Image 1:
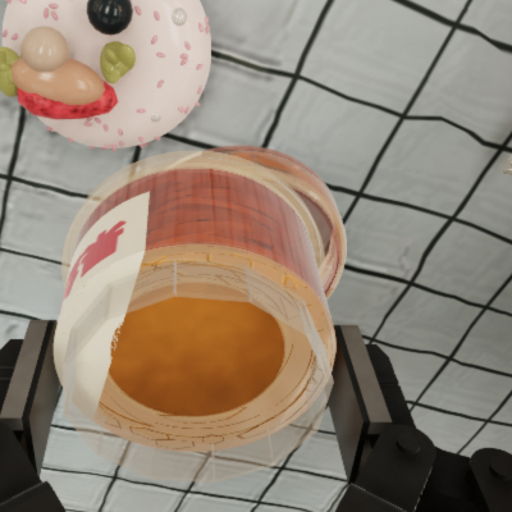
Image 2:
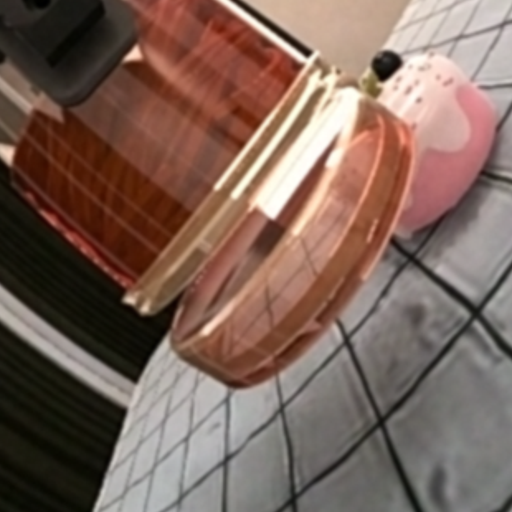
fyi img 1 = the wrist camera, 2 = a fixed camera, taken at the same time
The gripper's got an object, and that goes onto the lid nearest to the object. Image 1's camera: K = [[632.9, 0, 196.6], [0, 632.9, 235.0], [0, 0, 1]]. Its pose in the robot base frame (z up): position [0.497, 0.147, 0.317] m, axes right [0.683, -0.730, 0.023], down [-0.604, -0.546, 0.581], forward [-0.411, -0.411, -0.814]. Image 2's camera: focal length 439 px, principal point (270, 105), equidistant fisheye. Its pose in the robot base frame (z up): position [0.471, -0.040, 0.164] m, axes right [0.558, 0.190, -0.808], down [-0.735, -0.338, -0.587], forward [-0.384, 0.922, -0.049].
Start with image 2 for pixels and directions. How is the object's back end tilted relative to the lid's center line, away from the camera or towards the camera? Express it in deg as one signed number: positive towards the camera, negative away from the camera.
-1

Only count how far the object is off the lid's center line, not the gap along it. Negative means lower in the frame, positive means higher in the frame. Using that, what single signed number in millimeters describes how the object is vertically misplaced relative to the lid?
+2.1 mm

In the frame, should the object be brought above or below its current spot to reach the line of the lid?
Below

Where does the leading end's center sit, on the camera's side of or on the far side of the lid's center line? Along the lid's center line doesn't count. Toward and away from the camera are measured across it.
Far side

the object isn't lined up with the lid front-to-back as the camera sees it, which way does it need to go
forward, toward the camera
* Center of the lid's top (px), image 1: (237, 264)
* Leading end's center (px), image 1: (193, 263)
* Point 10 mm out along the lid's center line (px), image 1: (240, 283)
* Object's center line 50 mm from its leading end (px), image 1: (195, 373)
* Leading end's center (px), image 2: (239, 191)
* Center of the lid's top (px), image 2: (255, 213)
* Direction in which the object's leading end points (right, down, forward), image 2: [0.78, 0.62, 0.03]
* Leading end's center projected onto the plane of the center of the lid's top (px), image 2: (252, 201)
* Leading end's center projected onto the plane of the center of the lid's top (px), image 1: (193, 255)
